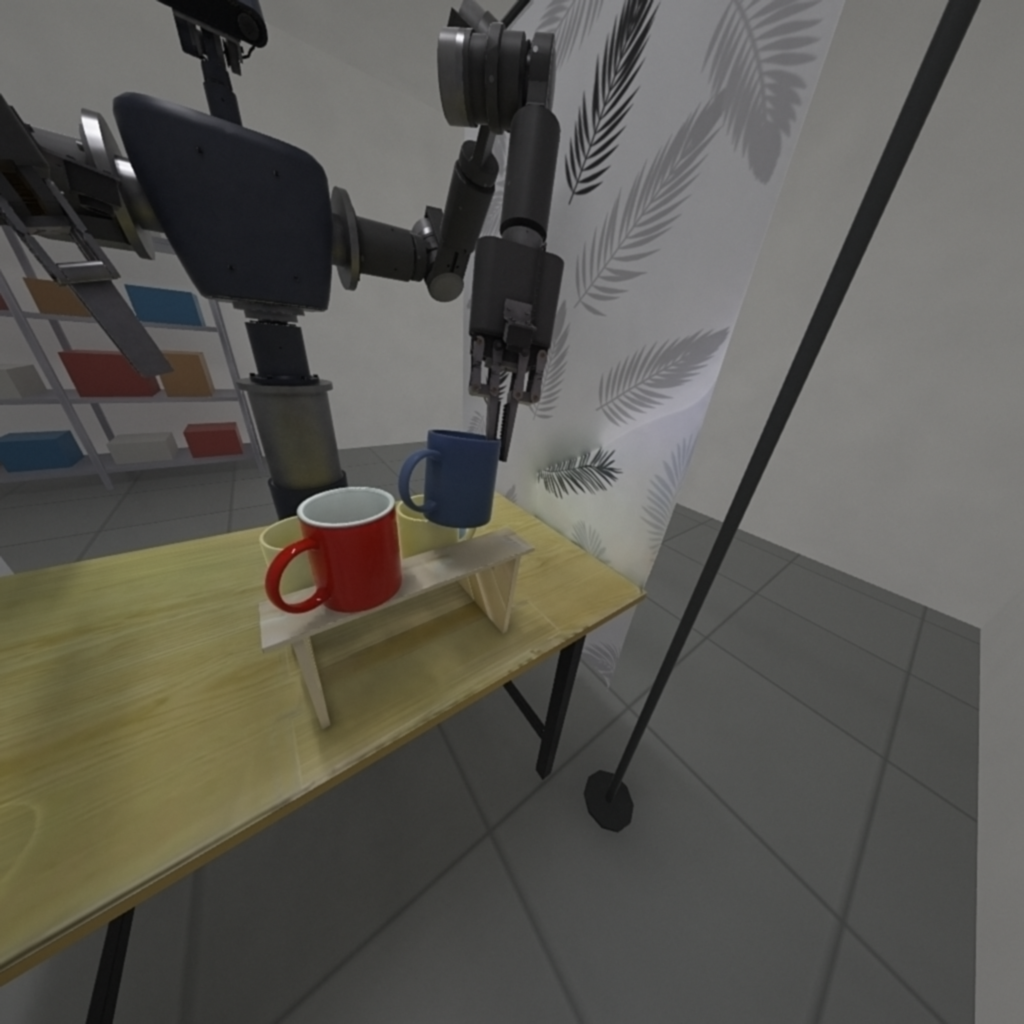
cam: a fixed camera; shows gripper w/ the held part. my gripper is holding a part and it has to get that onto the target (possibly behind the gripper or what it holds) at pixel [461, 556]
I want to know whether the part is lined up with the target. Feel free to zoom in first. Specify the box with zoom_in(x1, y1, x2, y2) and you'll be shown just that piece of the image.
zoom_in(300, 380, 640, 720)
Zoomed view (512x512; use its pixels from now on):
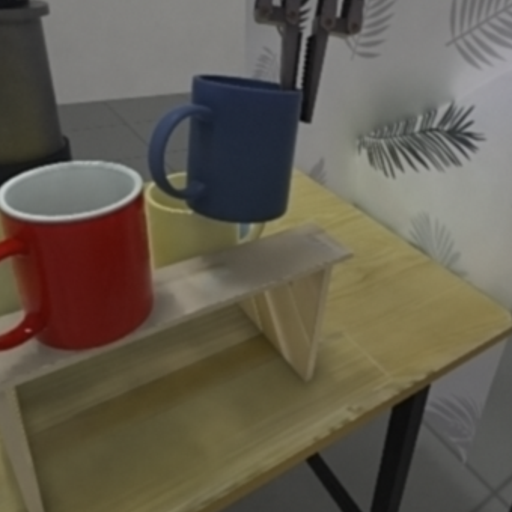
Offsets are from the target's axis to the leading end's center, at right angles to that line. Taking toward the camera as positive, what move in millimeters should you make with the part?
9.0 mm
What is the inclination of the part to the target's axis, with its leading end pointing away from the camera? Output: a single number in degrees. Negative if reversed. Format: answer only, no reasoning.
-9
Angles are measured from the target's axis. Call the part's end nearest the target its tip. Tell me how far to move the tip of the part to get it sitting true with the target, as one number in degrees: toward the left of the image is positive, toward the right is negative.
-5°
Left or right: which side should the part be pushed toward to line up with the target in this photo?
right
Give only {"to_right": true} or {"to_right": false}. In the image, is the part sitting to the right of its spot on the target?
{"to_right": false}
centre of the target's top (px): (243, 265)
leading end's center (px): (236, 206)
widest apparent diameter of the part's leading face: 100 px
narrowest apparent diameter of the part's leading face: 33 px
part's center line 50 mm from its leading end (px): (242, 144)
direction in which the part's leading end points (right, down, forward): [-0.14, 0.94, 0.30]
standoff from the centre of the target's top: 50.8 mm
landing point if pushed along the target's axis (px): (236, 259)
